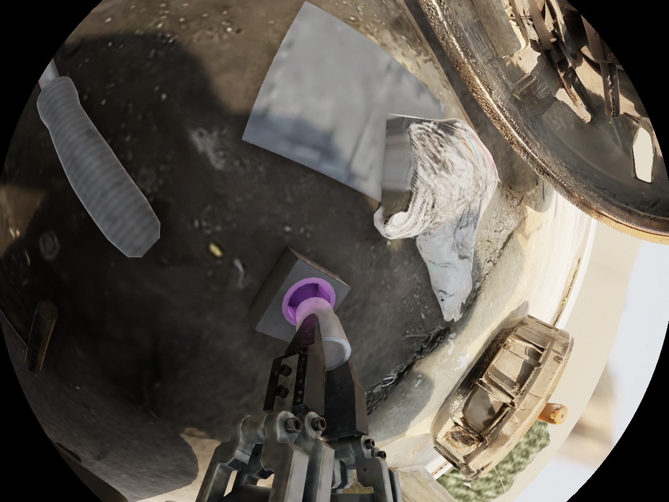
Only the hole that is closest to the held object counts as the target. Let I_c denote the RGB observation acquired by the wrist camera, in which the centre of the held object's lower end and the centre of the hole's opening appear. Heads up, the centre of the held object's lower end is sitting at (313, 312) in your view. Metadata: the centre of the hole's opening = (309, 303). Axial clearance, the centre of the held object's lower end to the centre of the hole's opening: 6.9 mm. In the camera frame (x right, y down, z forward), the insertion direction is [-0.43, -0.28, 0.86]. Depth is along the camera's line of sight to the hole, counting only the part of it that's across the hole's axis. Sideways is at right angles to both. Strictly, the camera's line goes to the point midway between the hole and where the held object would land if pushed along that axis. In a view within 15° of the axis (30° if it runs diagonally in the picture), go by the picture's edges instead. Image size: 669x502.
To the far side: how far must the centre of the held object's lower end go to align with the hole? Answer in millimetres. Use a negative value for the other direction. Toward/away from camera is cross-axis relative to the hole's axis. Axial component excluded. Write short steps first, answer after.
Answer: Leading end at (313, 312), hole at (309, 303)
Gap along the axis ≈ 6.9 mm
Pushed straight in, it lands at (310, 307)
Its miss has a component of 3.3 px to the far side
Scale that way ≈ 1.19 px/mm
Offset = 3.3 / 1.19 = 2.8 mm
Final answer: -2.8

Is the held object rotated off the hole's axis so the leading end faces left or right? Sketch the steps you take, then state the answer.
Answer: Leading end at (313, 312)
30 mm back along its center line: (322, 342)
If it were straight, that would be at (333, 338)
The difference has a component of 11.2 px left
At about 1.77 px/mm, that's 11.2 / 1.77 = 6.3 mm
Its back end leans asin(6.3 / 30) = 12° that way, so its leading end points right
Final answer: right

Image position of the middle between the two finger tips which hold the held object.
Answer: (325, 328)

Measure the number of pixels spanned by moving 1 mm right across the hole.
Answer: 1.5

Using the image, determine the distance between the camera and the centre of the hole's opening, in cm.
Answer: 16.1 cm
